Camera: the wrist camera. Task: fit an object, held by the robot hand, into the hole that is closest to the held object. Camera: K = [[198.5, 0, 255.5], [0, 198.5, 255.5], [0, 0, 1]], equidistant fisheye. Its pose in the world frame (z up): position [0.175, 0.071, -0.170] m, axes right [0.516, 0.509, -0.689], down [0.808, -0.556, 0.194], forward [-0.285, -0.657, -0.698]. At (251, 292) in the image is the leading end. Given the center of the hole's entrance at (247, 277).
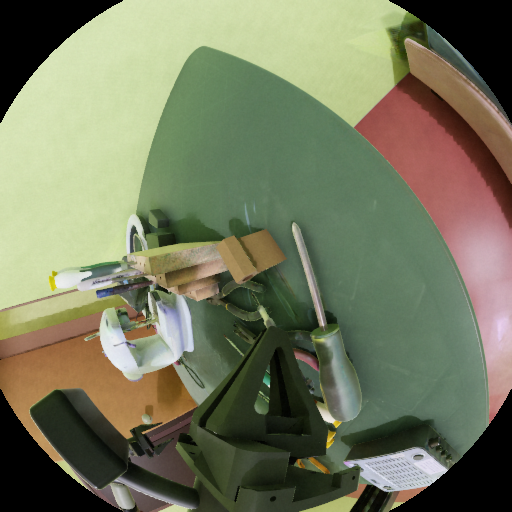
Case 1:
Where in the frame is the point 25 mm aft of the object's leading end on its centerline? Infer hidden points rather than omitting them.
(268, 322)
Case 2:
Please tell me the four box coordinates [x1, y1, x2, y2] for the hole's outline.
[242, 274, 253, 281]
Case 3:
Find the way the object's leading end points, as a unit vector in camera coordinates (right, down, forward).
[-0.49, -0.82, 0.29]
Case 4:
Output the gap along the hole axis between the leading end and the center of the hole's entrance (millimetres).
9.5
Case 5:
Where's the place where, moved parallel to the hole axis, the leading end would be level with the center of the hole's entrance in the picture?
(244, 281)
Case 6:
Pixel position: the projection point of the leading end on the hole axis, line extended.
(254, 289)
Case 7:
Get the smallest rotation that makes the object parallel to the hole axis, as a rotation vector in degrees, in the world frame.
[0, 1, 1]
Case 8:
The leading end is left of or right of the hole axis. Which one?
left
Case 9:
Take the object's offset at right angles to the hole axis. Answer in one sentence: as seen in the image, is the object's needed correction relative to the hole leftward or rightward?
Its needed correction is rightward.
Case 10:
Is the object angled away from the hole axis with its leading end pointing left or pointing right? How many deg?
2 deg right
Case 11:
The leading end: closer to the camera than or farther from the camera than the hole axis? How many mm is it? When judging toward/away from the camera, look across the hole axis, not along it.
Hard to tell from this view: probably between 0.0 mm and 14.0 mm farther. I'd look again from closer, or from another side.
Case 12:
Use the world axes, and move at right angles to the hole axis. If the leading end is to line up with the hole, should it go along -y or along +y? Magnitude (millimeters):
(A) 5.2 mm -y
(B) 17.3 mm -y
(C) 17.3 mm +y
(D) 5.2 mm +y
D
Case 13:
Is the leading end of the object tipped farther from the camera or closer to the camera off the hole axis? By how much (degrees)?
0 deg
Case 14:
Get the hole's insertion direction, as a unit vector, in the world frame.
[-1.00, 0.00, 0.00]
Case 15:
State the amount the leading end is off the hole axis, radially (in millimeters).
5.2
